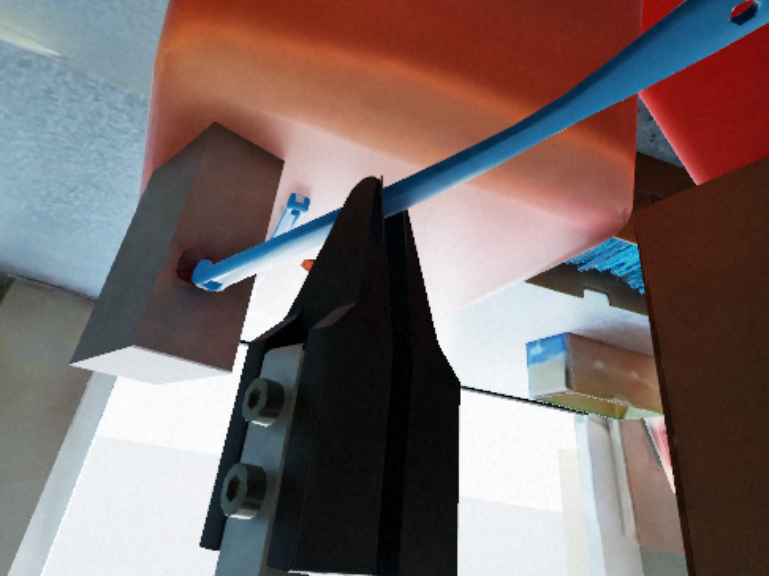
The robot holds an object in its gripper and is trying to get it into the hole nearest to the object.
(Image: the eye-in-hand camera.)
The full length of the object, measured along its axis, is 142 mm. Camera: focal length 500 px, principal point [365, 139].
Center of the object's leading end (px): [204, 279]
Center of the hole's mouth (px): [194, 267]
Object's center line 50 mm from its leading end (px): [325, 215]
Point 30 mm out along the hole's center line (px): [250, 241]
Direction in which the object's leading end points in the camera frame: [-0.72, 0.44, 0.54]
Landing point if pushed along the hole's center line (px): [202, 280]

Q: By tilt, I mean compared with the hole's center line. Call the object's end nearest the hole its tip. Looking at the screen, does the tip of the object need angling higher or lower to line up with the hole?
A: Higher

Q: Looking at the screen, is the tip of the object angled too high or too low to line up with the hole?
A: Too low

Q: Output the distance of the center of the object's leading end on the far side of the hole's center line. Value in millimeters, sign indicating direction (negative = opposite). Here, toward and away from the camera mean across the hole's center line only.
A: 0.8

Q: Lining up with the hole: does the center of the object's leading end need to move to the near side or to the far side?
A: Near side

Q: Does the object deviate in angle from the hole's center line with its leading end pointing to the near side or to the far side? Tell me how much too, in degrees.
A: Near side, 6.4 deg

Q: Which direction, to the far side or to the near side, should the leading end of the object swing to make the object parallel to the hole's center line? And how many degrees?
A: Far side, 6.4 deg
